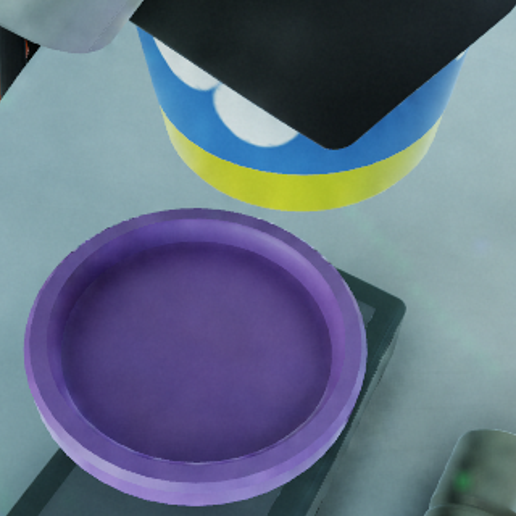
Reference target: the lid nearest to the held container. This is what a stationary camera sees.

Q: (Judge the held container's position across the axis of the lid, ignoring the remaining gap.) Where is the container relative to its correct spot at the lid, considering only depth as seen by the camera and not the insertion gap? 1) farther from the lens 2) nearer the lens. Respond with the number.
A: 1

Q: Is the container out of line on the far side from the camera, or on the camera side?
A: On the far side from the camera, 22.0 mm.

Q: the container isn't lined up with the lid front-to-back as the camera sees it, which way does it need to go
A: forward, toward the camera

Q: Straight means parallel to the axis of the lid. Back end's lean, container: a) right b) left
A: b

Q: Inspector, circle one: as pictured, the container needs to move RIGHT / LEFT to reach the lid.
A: Left

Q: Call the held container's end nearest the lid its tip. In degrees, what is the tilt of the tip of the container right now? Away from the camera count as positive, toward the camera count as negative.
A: +3°
